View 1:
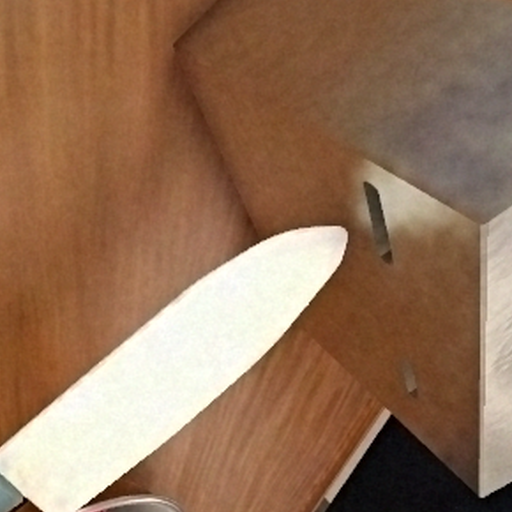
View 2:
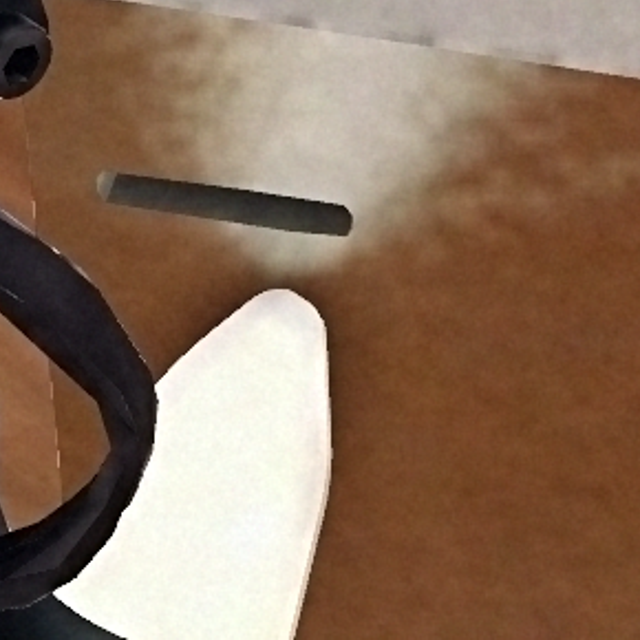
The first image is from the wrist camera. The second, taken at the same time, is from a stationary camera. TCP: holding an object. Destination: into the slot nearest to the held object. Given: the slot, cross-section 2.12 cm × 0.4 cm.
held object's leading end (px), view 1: (346, 231)
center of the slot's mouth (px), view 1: (379, 226)
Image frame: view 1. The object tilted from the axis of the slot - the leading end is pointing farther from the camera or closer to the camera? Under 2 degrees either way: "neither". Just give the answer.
neither
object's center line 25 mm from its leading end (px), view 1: (230, 319)
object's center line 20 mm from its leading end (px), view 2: (213, 469)
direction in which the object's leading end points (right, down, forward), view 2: [0.23, -0.67, 0.71]
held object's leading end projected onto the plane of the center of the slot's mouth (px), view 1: (355, 224)
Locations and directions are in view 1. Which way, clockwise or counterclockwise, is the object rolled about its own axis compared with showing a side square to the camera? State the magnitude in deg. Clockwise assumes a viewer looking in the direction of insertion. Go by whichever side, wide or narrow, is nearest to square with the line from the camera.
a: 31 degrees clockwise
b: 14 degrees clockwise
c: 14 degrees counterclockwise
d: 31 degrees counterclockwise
a
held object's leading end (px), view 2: (281, 292)
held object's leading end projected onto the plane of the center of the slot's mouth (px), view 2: (287, 276)
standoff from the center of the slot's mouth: 1.8 mm
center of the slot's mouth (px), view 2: (224, 204)
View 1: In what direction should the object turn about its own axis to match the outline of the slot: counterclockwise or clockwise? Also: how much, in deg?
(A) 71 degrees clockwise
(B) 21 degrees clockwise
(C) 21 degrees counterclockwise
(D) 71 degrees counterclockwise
B
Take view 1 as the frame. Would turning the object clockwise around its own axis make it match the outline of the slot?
yes
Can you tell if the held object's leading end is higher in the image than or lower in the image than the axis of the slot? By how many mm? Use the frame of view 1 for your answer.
2.9 mm higher
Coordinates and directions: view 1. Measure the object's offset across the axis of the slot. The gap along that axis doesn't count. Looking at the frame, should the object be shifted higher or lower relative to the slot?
Lower
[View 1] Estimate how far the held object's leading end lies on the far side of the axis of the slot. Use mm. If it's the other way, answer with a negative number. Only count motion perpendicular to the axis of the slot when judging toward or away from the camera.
8.2
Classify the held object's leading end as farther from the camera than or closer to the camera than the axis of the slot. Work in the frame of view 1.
farther
